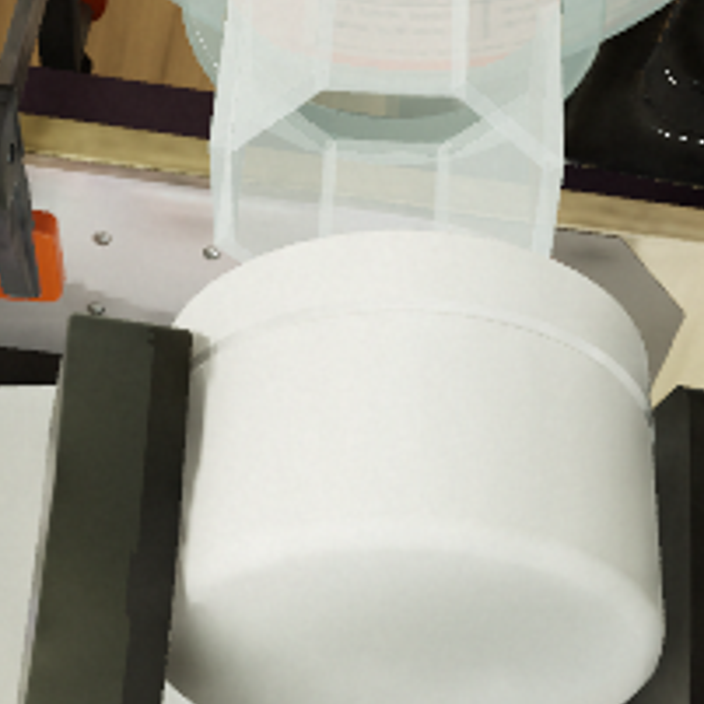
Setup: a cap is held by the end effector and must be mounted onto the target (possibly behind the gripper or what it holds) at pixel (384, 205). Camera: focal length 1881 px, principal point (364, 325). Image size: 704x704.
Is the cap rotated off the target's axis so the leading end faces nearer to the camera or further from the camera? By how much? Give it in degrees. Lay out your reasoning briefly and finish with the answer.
If it were straight, the cap would be seen about 52° from end-on
It's seen about 56° from end-on
Its back end leans 56 - 52 = 4° further from the camera, so its leading end points nearer to the camera
Answer: 4° nearer
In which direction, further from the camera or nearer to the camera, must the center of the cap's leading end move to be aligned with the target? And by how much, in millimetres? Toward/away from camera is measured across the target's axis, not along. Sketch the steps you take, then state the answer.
Leading end at (404, 375), target at (384, 205)
Gap along the axis ≈ 14.9 mm
Pushed straight on, it lands at (410, 207)
Its miss has a component of 0.9 px further from the camera
Scale that way ≈ 9.9 px/mm
Offset = 0.9 / 9.9 = 0.1 mm
Answer: 0.1 mm nearer
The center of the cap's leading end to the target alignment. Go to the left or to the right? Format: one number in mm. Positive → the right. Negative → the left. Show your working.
Leading end at (404, 375), target at (384, 205)
Gap along the axis ≈ 14.9 mm
Pushed straight on, it lands at (410, 207)
Its miss has a component of 25.6 px to the right
Scale that way ≈ 14.37 px/mm
Offset = 25.6 / 14.37 = 1.8 mm
Answer: -1.8
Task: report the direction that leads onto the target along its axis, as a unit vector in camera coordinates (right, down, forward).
[0.04, -0.77, 0.64]
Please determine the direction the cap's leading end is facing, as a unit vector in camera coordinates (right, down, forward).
[0.03, -0.81, 0.58]
